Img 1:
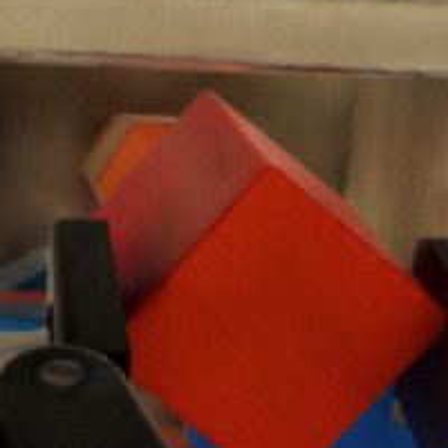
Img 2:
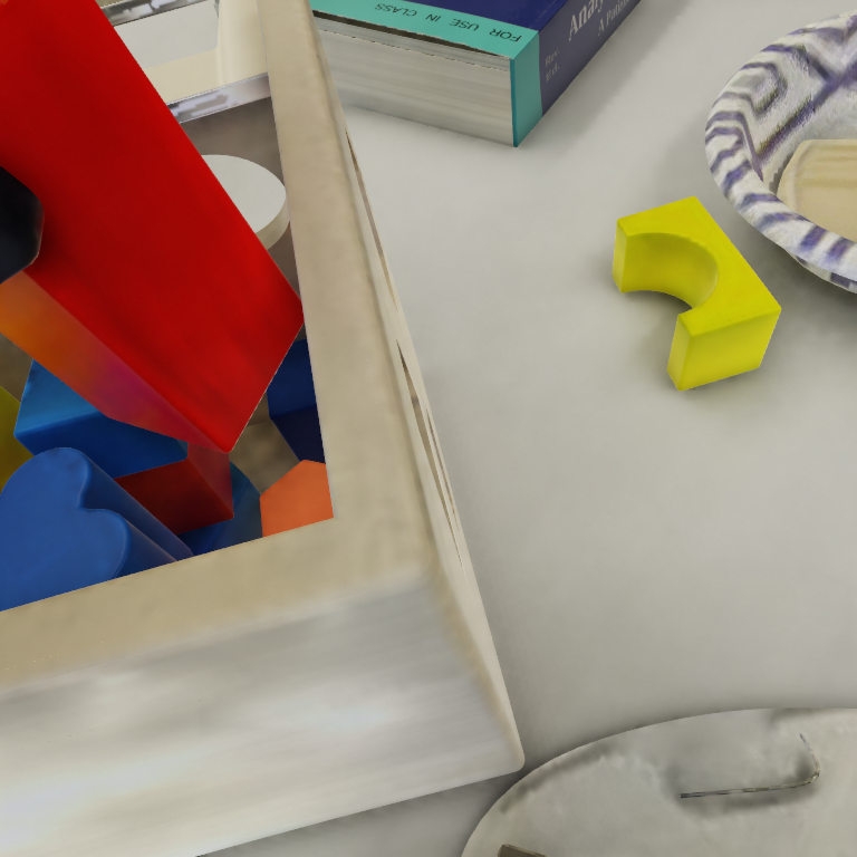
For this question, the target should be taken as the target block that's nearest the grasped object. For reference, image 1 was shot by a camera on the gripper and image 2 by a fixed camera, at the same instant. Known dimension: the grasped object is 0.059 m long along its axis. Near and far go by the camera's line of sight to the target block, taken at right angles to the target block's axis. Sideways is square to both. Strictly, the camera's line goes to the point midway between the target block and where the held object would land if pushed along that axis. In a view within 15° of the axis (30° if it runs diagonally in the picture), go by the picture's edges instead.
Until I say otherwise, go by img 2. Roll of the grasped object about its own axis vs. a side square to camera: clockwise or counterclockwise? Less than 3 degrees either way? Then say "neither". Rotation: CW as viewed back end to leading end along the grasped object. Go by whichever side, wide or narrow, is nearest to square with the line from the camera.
Counterclockwise
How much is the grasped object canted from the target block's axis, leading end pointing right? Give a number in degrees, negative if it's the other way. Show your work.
Leading end at (209, 366)
30 mm back along its center line: (88, 240)
If it were straight, that would be at (114, 232)
The difference has a component of 26.1 px left
At about 7.51 px/mm, that's 26.1 / 7.51 = 3.5 mm
Its back end leans asin(3.5 / 30) = 7° that way, so its leading end points right
Final answer: 7
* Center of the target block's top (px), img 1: (169, 186)
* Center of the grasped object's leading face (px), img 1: (212, 215)
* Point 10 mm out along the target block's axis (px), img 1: (176, 190)
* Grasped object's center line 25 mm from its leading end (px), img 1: (237, 257)
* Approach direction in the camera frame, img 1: [0.01, -0.15, 0.99]
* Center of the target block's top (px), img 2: (309, 506)
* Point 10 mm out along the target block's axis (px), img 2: (295, 486)
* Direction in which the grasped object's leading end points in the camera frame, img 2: [0.30, 0.50, 0.81]
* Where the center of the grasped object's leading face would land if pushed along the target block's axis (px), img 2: (309, 505)
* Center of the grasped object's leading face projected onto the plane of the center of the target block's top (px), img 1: (168, 185)
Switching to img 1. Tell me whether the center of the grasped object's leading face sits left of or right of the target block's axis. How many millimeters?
0.2 mm left
